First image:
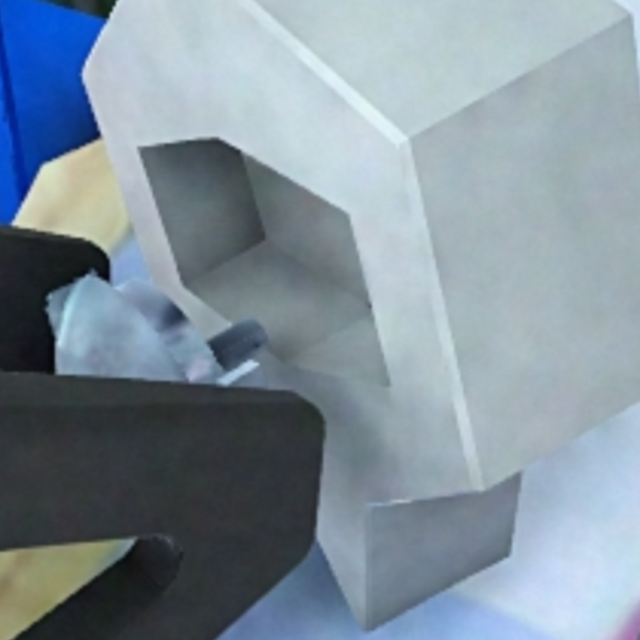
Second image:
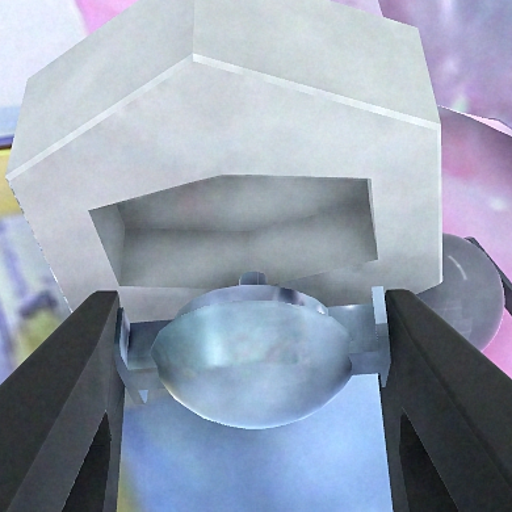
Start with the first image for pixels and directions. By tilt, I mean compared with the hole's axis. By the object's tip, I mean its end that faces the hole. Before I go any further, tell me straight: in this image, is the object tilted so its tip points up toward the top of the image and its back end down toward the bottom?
Yes
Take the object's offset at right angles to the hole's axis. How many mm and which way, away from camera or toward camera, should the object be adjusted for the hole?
2 mm toward the camera.
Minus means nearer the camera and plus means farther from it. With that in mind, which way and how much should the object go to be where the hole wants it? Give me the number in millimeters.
-2 mm
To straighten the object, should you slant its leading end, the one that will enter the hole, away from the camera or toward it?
away
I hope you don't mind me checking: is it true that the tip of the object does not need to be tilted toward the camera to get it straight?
Yes
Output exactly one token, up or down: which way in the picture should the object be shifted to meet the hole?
up
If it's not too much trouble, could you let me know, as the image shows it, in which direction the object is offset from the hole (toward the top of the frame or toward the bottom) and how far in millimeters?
Toward the bottom of the frame, 6 mm
